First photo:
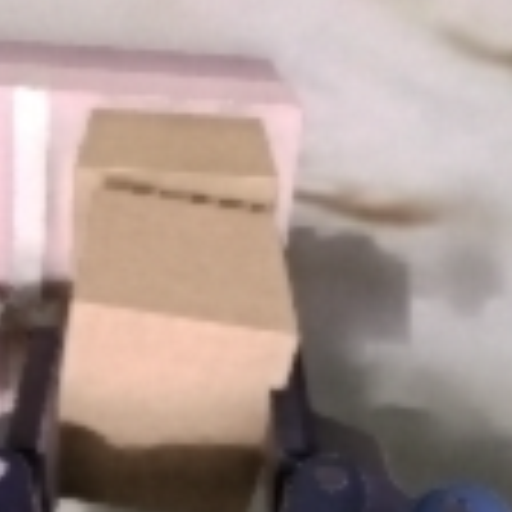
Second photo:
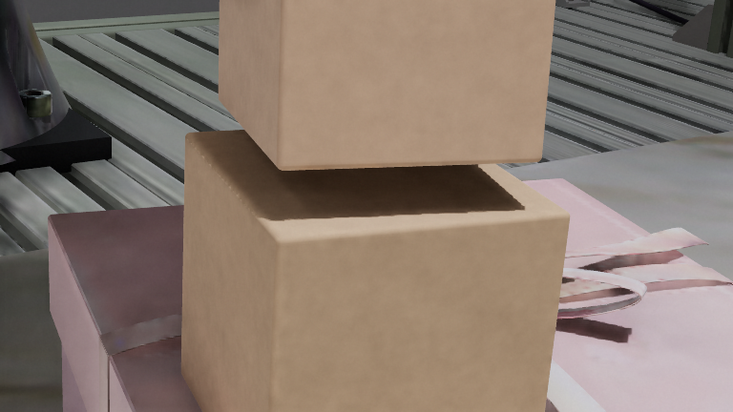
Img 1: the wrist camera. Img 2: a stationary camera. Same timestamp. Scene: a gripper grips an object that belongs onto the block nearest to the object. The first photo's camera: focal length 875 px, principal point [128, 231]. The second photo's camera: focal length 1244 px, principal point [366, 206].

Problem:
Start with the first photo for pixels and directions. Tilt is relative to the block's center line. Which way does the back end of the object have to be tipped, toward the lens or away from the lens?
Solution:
Toward the lens

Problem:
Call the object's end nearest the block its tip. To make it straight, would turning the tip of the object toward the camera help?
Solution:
No

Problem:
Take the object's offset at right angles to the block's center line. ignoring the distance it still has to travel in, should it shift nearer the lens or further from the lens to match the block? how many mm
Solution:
nearer the lens, 0.8 mm

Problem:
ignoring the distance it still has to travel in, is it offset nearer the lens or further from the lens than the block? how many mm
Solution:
further from the lens, 0.8 mm

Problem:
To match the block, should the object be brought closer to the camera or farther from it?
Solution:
Closer

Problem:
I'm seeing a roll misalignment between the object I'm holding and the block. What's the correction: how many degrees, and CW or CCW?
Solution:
5.7° CCW

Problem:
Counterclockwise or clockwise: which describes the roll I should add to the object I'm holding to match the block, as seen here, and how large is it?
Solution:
Counterclockwise, 5.7°.

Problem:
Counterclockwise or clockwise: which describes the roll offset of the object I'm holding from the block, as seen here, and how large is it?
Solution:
Clockwise, 5.7°.

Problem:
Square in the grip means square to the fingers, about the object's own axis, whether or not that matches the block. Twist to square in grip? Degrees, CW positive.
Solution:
-9.5°

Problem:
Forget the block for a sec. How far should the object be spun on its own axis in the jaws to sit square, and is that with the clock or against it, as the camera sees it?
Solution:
9.5 degrees against the clock

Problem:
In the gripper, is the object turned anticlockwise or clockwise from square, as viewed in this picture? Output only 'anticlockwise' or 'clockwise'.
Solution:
clockwise
